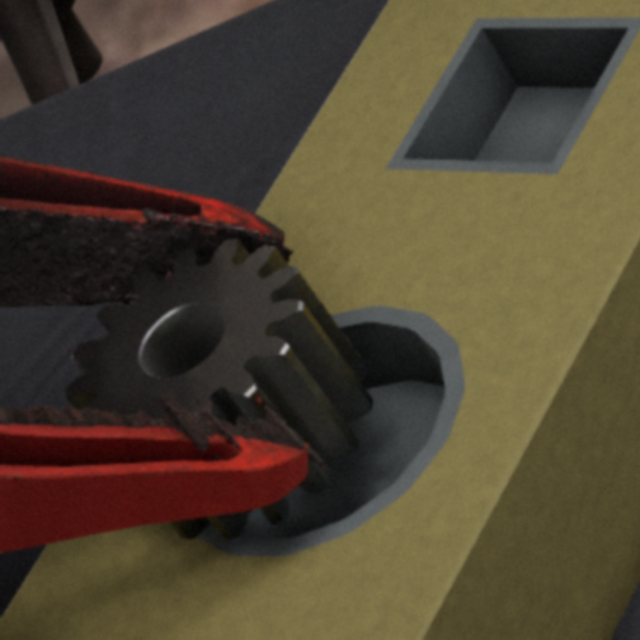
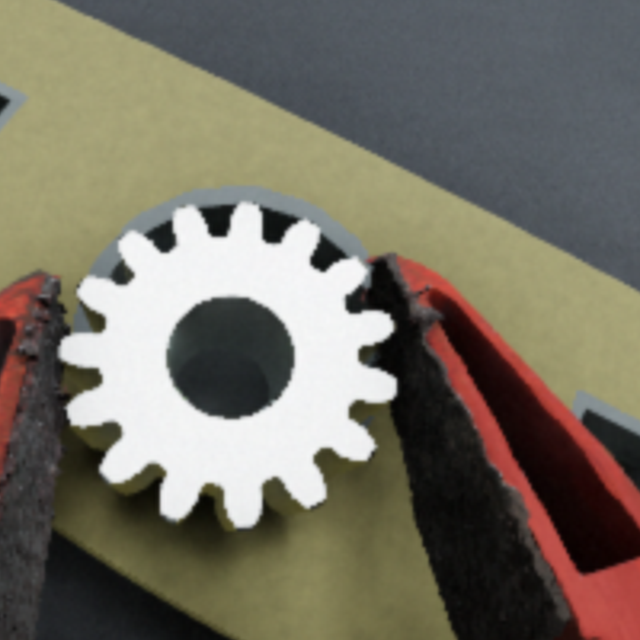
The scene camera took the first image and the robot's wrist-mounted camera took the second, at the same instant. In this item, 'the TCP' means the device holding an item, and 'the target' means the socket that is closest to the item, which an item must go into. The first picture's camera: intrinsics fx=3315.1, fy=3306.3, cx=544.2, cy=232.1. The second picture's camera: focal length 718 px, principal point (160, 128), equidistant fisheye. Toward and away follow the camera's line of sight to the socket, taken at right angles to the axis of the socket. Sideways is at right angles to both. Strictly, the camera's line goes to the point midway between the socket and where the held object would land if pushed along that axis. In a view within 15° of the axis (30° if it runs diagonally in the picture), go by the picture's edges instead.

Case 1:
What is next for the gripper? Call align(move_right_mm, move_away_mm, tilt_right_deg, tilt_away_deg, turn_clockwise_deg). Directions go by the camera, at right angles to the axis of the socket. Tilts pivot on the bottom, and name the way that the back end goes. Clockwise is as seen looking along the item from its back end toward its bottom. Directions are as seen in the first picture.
align(8.8, -6.6, 0, 1, 0)
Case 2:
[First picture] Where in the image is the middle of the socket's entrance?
(318, 428)
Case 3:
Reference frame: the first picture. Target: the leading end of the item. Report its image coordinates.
(257, 437)
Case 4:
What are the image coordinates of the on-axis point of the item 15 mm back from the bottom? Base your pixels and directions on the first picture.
(213, 379)
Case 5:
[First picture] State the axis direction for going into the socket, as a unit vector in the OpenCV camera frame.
[0.42, 0.67, 0.61]
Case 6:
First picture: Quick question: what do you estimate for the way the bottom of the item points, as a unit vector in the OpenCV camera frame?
[0.42, 0.65, 0.63]
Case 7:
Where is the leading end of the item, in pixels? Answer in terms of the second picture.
(220, 394)
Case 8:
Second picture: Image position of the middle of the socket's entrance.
(235, 330)
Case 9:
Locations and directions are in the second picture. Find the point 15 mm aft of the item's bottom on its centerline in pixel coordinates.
(226, 374)
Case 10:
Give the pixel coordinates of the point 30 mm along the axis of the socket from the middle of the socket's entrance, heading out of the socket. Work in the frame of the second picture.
(246, 262)
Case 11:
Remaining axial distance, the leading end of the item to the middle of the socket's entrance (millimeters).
1 mm
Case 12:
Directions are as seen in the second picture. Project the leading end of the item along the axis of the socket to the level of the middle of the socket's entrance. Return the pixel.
(220, 395)
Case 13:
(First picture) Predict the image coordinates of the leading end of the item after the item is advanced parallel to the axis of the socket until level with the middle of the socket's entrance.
(259, 440)
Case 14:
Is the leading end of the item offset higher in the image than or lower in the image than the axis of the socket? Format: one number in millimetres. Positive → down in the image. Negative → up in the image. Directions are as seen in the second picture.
11
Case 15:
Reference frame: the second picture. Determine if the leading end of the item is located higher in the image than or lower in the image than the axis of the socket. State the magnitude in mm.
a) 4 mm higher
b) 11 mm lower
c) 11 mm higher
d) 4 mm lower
b
